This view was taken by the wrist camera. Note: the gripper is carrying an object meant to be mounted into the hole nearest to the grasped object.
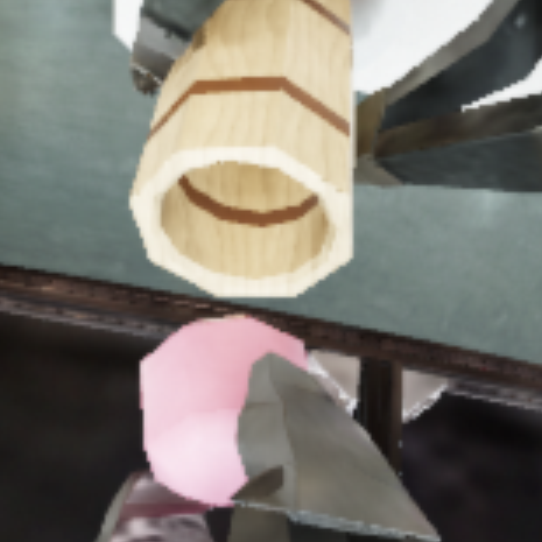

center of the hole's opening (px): [243, 230]
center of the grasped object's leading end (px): [221, 350]

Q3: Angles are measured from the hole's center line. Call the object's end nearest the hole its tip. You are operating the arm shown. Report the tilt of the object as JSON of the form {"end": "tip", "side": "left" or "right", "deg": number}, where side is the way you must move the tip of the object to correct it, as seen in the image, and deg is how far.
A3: {"end": "tip", "side": "right", "deg": 13}
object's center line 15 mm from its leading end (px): [230, 424]
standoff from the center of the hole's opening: 29 mm
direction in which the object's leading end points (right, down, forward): [-0.07, -0.83, 0.55]
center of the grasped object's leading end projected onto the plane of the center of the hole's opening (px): [241, 228]

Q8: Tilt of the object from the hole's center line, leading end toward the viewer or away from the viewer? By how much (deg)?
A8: away, 3°

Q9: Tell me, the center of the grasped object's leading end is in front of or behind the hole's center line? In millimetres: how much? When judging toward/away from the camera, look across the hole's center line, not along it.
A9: 0 mm
